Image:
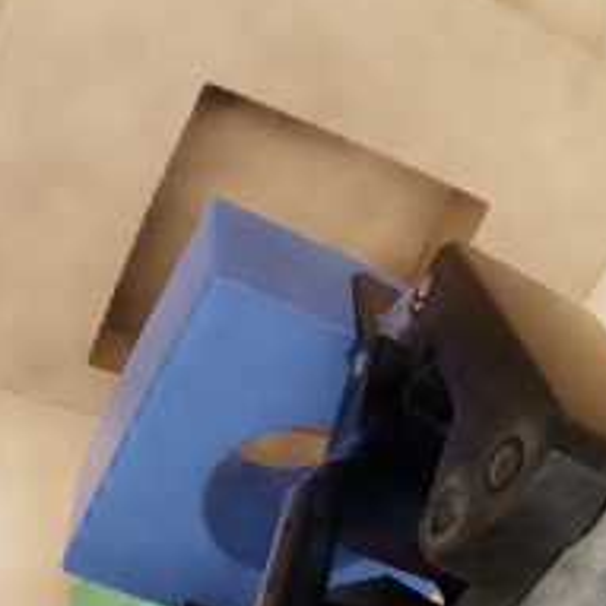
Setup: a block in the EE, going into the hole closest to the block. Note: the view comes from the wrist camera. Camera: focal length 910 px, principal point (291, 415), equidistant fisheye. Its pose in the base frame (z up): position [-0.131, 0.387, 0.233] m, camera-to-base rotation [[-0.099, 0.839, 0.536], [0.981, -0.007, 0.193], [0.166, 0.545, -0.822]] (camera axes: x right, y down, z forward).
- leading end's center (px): (291, 401)
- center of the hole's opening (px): (287, 283)
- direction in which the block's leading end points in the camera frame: [-0.07, -0.56, 0.82]
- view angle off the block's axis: 33.6°
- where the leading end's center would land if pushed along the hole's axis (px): (274, 348)
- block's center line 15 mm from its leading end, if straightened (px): (302, 438)
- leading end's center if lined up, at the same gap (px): (305, 330)

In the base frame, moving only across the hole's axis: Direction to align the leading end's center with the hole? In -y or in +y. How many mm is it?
1.4 mm +y

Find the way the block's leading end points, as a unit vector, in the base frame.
[-0.02, 0.10, -0.99]

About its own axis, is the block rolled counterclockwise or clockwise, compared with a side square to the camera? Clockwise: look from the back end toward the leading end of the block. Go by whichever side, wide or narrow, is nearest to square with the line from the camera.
clockwise

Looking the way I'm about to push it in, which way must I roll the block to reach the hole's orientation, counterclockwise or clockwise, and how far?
Counterclockwise, 2.5°.

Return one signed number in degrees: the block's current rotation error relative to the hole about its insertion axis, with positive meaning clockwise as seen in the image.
2.5

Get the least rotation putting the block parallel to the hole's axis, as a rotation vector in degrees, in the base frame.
[-6, -1, 0]

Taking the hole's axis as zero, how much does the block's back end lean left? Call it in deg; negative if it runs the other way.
5.8

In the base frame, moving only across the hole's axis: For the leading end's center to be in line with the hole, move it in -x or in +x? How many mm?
18.2 mm -x

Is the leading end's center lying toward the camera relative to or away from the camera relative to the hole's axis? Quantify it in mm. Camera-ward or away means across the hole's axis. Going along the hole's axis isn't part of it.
16.3 mm away
